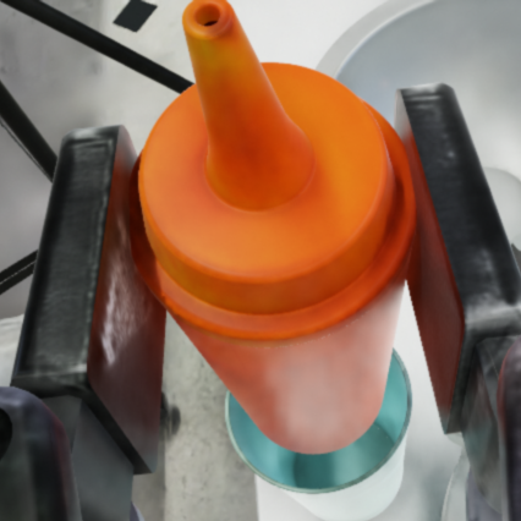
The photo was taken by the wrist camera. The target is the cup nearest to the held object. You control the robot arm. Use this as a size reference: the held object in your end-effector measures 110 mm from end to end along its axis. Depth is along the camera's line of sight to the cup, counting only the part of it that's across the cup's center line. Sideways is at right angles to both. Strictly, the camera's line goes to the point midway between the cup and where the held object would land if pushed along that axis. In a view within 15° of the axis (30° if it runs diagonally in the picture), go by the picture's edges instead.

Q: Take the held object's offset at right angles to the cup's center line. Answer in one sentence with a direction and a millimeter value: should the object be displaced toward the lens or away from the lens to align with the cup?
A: It should be displaced 1.8 mm toward the lens.
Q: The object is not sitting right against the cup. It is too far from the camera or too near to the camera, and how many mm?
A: Too far from the camera, by 1.8 mm.
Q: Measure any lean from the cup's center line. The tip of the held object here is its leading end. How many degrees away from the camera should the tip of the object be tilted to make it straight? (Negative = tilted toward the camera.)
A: -8°
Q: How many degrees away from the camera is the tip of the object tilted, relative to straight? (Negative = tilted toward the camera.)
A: 8°
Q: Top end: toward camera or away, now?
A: toward
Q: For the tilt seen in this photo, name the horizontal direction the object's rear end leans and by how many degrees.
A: Right, 2°
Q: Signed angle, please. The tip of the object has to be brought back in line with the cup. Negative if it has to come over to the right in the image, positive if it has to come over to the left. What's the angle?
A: -2°
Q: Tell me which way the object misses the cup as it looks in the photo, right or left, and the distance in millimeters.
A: Right, 0.9 millimeters
